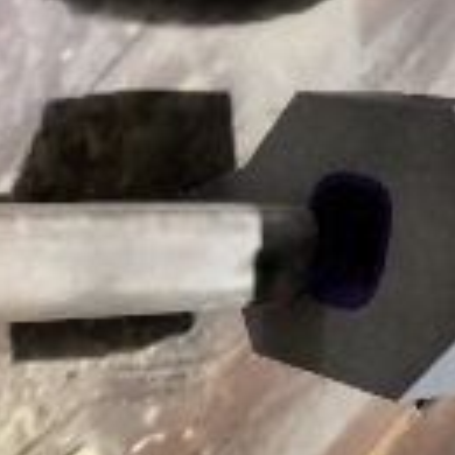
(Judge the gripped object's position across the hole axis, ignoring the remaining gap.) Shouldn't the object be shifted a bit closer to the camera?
Yes
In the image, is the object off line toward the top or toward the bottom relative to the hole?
Toward the bottom
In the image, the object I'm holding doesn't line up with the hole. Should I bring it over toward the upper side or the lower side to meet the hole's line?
upper
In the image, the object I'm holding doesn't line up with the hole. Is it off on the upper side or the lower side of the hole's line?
lower
